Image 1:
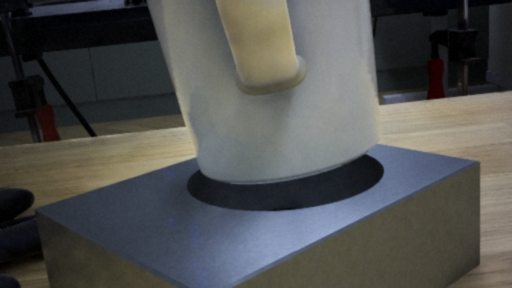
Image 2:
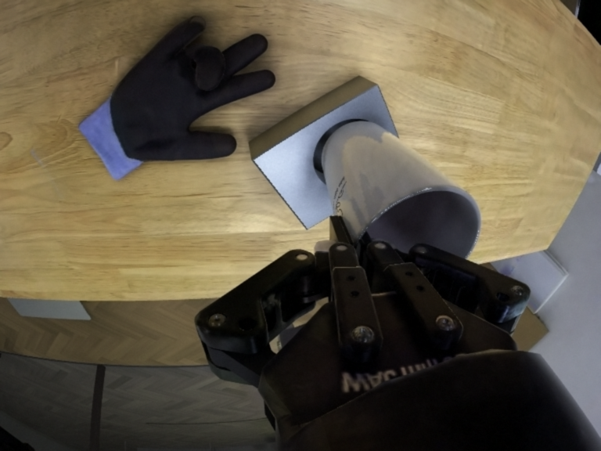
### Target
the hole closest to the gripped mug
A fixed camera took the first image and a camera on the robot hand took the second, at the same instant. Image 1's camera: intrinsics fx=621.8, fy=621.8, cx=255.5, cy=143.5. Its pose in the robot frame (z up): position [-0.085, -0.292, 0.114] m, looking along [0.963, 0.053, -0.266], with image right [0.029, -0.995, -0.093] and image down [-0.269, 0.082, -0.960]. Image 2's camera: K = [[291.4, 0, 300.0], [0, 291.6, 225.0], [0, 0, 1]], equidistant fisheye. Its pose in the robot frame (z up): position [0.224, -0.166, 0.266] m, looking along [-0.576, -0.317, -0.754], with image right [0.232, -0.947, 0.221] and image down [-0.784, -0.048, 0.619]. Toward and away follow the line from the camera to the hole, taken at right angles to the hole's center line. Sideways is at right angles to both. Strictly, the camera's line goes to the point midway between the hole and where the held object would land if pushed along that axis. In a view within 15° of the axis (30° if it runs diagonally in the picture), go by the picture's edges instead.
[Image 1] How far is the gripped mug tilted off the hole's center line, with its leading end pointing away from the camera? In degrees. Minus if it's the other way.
-1

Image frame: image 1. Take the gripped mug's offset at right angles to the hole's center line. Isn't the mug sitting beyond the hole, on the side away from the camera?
Yes

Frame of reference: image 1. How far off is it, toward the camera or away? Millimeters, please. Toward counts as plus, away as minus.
-3.5 mm

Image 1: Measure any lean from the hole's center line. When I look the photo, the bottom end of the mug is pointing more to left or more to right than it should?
right

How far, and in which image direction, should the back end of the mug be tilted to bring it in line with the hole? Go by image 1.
6° to the right
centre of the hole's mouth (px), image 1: (284, 173)
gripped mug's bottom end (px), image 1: (290, 152)
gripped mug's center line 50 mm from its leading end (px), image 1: (263, 19)
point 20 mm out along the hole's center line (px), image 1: (279, 121)
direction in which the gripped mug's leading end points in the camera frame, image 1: [0.20, 0.95, 0.25]
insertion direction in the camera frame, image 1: [0.09, 0.96, 0.27]
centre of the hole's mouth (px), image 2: (351, 156)
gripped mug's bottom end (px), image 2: (358, 156)
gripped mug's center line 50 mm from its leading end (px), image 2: (376, 183)
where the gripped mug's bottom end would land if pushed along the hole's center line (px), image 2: (355, 153)
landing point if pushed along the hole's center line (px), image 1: (291, 170)
